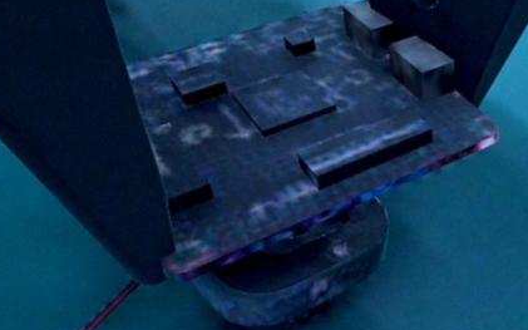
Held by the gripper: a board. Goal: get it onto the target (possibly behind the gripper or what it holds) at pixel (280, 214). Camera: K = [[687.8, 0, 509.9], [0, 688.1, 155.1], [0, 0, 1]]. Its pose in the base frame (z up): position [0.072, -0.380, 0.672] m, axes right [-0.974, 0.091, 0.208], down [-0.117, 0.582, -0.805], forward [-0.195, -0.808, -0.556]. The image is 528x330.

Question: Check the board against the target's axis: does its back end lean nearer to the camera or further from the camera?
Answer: nearer
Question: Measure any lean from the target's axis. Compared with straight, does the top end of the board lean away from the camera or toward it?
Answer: toward
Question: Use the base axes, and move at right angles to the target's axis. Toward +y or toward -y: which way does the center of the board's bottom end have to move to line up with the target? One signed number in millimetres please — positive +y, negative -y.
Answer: 0.2
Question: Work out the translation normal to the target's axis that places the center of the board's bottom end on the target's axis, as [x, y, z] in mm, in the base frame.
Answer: [0.0, 0.2, 0.0]
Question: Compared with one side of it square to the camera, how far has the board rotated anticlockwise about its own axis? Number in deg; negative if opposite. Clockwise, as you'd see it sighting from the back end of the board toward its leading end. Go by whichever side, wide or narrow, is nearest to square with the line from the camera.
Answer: 18
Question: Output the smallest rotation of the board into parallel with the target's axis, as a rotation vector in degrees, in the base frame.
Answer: [4, -9, 0]
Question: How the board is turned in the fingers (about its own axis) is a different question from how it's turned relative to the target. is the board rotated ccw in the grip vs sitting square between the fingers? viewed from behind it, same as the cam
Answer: no
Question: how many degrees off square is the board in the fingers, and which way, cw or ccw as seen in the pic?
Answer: 7° cw
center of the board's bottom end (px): x=283, y=118
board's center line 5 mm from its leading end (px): x=276, y=84
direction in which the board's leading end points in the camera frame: [-0.05, 0.77, 0.64]
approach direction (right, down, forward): [-0.21, 0.80, 0.56]
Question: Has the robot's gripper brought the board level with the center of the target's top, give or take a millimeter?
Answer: no
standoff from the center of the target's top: 15.2 mm
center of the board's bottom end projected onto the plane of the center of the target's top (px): x=280, y=213
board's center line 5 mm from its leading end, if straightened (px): x=284, y=82
